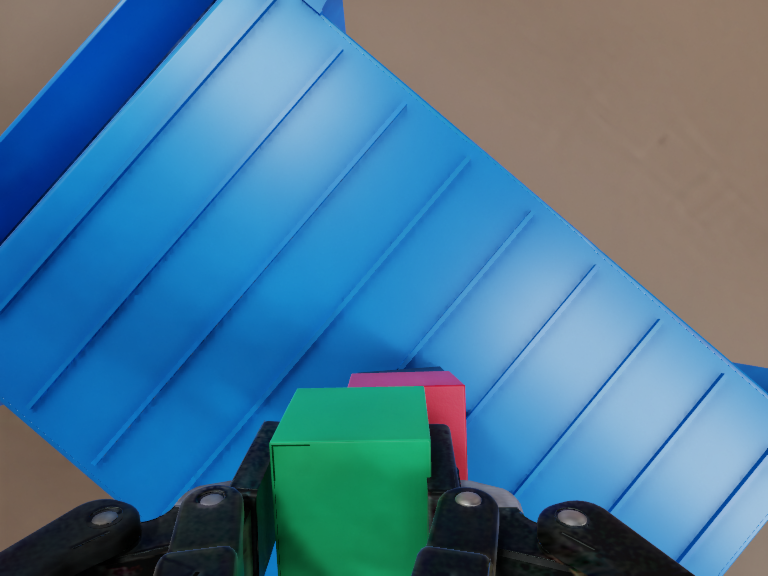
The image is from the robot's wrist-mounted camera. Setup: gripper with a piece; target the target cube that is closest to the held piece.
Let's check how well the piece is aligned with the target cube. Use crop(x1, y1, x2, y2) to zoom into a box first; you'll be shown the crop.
crop(120, 166, 530, 576)
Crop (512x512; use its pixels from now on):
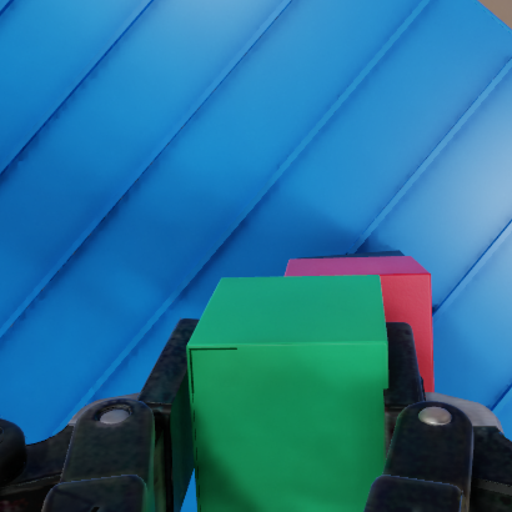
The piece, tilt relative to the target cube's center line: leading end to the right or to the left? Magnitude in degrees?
Right, 3°
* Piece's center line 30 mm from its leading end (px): (292, 421)
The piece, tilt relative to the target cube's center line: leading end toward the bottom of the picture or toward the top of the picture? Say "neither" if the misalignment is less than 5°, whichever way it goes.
Up
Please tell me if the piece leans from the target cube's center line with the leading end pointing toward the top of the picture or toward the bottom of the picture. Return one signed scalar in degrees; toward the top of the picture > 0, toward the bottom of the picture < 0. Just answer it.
11
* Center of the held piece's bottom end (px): (302, 350)
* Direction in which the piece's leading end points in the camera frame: [0.03, -0.17, 0.99]
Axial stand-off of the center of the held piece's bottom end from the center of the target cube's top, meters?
Can't tell exactly when looking along the axis: probably 0.005 to 0.024 m. A side view would settle it.
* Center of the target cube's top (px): (359, 349)
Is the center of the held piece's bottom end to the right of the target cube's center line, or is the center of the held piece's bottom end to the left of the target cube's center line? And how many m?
Left, 0.013 m
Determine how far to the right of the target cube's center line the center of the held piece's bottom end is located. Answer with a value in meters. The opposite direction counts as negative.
-0.013
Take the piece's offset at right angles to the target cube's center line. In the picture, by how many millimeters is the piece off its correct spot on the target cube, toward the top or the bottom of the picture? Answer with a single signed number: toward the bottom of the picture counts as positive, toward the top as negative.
-2 mm
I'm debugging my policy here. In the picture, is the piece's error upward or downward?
Upward
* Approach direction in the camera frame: [-0.02, 0.02, 1.00]
